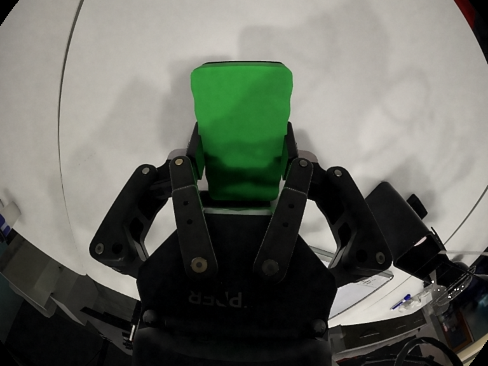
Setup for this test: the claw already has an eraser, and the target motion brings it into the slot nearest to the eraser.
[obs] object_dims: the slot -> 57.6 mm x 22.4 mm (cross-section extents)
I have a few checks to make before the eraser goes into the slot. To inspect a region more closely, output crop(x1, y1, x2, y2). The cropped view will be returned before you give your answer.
crop(130, 10, 330, 210)
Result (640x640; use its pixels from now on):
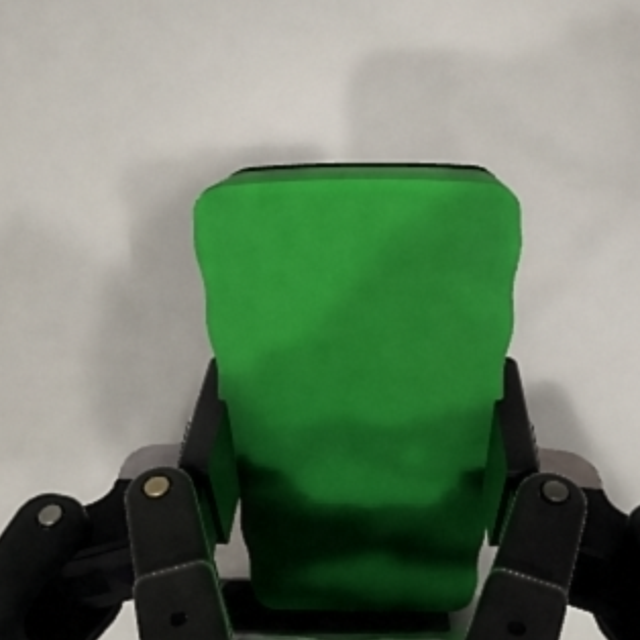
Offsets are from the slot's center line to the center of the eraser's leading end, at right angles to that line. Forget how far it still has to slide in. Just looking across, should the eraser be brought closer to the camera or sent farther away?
closer
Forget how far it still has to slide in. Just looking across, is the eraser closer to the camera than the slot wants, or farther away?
farther away
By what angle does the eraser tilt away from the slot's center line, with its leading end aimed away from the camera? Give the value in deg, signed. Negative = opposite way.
11
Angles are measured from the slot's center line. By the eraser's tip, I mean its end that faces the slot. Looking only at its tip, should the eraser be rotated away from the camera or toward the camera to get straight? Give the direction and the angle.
Toward the camera, 11°
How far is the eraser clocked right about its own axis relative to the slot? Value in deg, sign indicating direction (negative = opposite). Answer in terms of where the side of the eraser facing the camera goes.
-2
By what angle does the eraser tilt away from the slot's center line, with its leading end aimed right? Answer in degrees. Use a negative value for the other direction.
0
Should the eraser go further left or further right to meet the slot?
left
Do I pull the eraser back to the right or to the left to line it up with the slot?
left
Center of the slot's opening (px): (320, 603)
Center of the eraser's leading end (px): (365, 585)
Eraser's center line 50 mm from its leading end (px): (362, 419)
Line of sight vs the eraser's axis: 45°
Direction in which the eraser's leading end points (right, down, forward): [0.01, 0.73, 0.68]
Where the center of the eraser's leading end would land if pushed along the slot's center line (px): (365, 595)
